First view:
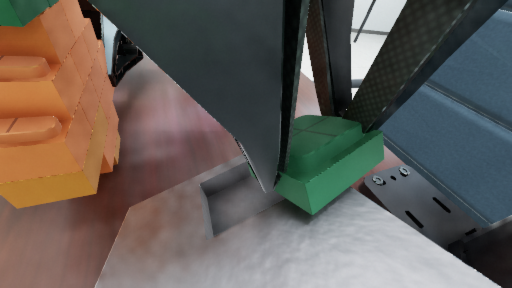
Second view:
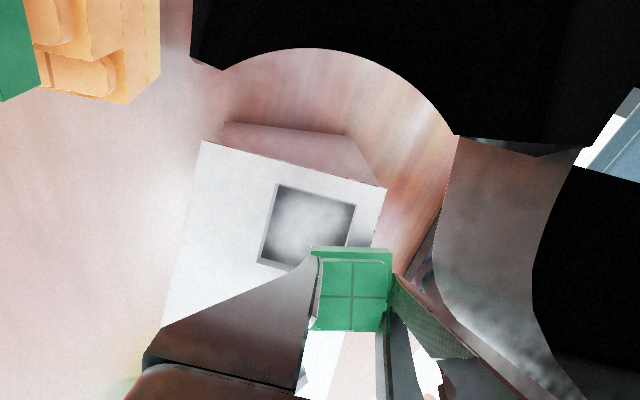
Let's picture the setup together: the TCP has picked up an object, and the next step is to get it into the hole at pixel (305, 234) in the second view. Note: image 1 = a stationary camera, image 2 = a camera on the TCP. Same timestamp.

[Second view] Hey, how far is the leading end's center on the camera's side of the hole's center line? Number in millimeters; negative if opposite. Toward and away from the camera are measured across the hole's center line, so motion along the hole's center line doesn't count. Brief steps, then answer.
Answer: The second view: leading end at (347, 283), hole at (305, 234)
The first view: leading end at (311, 168), hole at (244, 185)
Let g be the gap along the axis, d the offset away from the second view's camera, and s the offset to the right in the second view
s ≈ 20.1 mm
In the second view it looks 9.9 mm out along the axis: 0.22 g + 0.91 d - 0.35 s = 9.9
In the first view it looks -4.5 mm out along the axis: 0.84 g - 0.53 d + 0.1 s = -4.5
Solving: g = 3.5 mm, d = 17.8 mm
Answer: -17.8

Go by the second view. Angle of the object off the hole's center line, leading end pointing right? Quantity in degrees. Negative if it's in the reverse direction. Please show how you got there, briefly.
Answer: Leading end at (347, 283)
10 mm back along its center line: (350, 292)
If it were straight, that would be at (348, 293)
The difference has a component of 1.7 px right
At about 2.63 px/mm, that's 1.7 / 2.63 = 0.6 mm
Its rear end leans asin(0.6 / 10) = 3° that way, so its leading end points left
Answer: -3

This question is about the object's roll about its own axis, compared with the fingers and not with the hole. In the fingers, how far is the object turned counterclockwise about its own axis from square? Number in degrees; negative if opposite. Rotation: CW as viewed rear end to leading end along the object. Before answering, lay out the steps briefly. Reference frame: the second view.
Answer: Across its leading end, its midline runs from (310, 282) to (385, 285)
Square in the fingers, that would run from (311, 274) to (384, 292)
So it's rolled about 12° counterclockwise
Answer: +12

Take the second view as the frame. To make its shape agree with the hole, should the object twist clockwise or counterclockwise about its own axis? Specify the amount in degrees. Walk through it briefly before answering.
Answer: Across its leading end, its midline runs from (310, 282) to (385, 285)
Matched to the hole, that would run from (311, 274) to (384, 293)
So it's rolled about 13° counterclockwise
Answer: 13° clockwise
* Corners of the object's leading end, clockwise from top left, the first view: (251, 175), (310, 141), (385, 158), (312, 215)
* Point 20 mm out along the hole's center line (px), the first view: (224, 141)
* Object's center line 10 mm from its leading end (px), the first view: (305, 141)
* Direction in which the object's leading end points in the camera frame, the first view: [0.28, 0.89, 0.35]
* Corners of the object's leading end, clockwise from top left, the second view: (311, 245), (387, 247), (383, 321), (309, 319)
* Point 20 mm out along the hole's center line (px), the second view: (300, 245)
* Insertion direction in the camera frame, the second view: [0.06, -0.08, 0.99]
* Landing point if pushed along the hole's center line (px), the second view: (347, 280)
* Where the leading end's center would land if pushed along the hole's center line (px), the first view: (313, 176)
